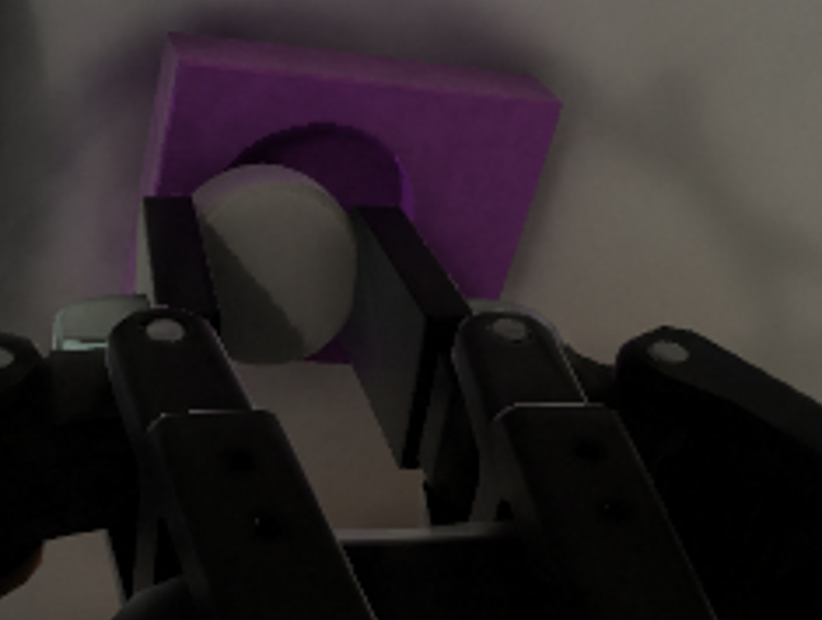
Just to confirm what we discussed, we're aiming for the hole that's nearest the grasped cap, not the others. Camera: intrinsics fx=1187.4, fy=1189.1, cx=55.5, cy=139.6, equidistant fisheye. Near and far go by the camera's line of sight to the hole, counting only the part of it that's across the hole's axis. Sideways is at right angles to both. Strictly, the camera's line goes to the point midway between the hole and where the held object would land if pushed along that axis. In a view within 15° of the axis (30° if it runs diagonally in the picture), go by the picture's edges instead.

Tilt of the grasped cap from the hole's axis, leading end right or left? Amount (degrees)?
8 deg left
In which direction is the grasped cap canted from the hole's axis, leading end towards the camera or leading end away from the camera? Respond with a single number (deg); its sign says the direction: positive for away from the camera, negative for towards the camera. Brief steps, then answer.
Leading end at (257, 259)
10 mm back along its center line: (273, 276)
If it were straight, that would be at (271, 296)
The difference has a component of 15.2 px towards the camera
At about 5.77 px/mm, that's 15.2 / 5.77 = 2.6 mm
Its back end leans asin(2.6 / 10) = 15° that way, so its leading end points away from the camera
Answer: 15
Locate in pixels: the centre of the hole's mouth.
(308, 224)
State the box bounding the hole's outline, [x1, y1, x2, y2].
[199, 123, 413, 317]
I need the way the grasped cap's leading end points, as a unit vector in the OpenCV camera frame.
[-0.06, -0.14, 0.99]
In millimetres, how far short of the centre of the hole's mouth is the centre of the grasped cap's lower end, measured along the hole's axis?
4.7 mm
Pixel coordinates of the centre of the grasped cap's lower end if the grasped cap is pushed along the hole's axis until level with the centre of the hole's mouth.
(251, 243)
